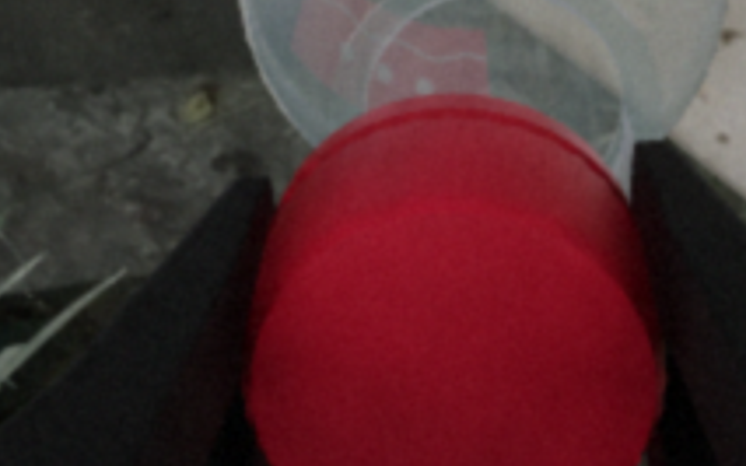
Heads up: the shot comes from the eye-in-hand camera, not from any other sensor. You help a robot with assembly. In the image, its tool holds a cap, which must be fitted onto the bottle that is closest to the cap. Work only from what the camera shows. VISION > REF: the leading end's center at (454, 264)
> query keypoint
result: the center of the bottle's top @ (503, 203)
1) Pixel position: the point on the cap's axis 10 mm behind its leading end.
(453, 332)

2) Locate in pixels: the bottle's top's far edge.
(509, 327)

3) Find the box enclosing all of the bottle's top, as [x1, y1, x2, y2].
[361, 72, 647, 325]

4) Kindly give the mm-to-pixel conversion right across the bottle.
11.5

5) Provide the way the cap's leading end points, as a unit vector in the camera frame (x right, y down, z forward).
[0.01, -0.28, 0.96]

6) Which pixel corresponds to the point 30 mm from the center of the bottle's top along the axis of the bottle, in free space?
(524, 442)

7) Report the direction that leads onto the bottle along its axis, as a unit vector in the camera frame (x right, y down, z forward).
[-0.01, -0.31, 0.95]

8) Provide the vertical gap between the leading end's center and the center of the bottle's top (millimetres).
3.5

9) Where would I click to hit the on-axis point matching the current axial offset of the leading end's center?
(505, 225)

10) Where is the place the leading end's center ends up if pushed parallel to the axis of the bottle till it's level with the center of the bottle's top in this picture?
(453, 241)

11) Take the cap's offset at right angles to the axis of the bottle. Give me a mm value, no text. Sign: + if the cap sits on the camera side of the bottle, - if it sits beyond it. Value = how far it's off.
-3.5

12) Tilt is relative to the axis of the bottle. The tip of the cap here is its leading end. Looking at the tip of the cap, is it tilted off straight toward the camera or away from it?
Away

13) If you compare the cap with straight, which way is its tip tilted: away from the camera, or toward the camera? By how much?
Away from the camera, 2.0 degrees
